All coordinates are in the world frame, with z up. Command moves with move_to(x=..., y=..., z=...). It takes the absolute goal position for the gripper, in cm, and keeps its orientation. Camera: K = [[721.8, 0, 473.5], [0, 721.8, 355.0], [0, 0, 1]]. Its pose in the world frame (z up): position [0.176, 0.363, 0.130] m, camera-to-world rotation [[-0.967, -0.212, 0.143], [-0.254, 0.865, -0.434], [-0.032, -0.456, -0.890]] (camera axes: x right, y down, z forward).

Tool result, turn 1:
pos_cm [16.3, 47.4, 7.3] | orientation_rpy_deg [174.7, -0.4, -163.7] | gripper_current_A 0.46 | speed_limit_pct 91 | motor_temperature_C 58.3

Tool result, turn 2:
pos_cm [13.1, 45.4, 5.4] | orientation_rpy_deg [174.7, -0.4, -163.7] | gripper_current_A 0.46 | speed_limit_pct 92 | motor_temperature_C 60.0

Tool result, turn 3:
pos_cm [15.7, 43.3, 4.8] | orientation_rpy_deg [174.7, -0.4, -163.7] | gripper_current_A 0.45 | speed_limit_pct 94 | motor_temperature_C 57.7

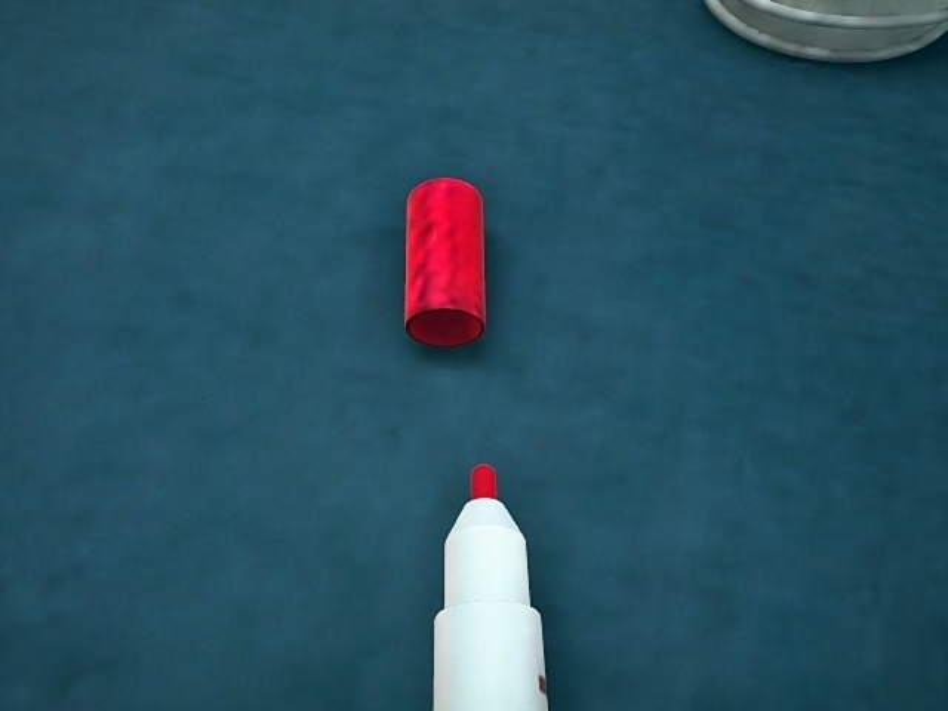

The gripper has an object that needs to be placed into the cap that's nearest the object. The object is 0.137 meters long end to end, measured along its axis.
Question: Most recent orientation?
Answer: [174.7, -0.4, -163.7]
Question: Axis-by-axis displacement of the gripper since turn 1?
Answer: [-0.6, -4.1, -2.5]
